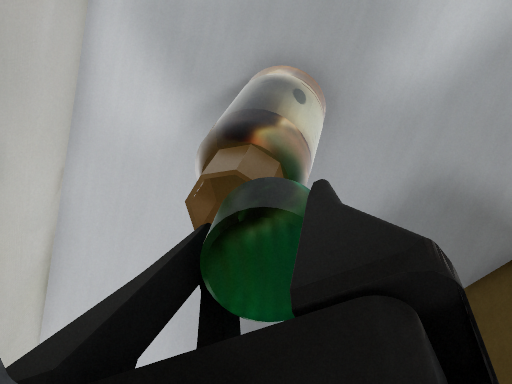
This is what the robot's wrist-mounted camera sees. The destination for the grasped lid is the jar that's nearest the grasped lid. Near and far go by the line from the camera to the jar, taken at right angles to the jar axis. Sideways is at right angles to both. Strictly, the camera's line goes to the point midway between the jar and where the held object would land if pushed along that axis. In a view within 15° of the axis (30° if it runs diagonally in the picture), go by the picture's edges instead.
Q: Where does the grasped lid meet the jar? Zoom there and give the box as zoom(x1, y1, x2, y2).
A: zoom(130, 74, 440, 384)
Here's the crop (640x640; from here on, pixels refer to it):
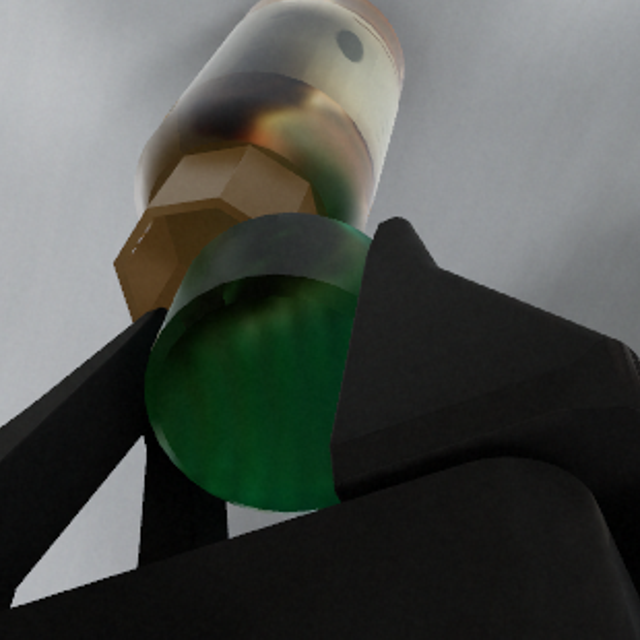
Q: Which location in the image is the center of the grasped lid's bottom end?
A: [295, 323]
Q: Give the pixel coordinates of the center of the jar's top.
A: [207, 286]
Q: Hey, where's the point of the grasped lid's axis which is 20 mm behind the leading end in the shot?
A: [279, 396]
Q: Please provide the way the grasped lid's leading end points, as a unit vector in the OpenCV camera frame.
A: [0.12, -0.35, 0.93]
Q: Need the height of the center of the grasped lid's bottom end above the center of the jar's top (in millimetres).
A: 4.6 mm
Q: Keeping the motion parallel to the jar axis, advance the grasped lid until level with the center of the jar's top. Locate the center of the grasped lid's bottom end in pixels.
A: [301, 306]
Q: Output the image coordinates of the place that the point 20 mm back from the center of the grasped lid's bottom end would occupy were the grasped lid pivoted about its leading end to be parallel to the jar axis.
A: [264, 411]
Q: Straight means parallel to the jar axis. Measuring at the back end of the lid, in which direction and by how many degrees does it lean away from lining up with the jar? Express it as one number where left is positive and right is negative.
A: -2°
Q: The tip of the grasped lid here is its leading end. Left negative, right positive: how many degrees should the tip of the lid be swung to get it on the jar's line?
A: 2°
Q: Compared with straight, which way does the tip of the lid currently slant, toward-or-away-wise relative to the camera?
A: Away from the camera
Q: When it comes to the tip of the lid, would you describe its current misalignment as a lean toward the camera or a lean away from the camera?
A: Away
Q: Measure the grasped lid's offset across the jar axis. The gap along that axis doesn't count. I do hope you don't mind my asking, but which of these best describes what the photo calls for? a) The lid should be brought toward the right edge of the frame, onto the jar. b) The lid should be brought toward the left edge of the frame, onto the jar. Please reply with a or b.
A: b
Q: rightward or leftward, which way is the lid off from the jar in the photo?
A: rightward
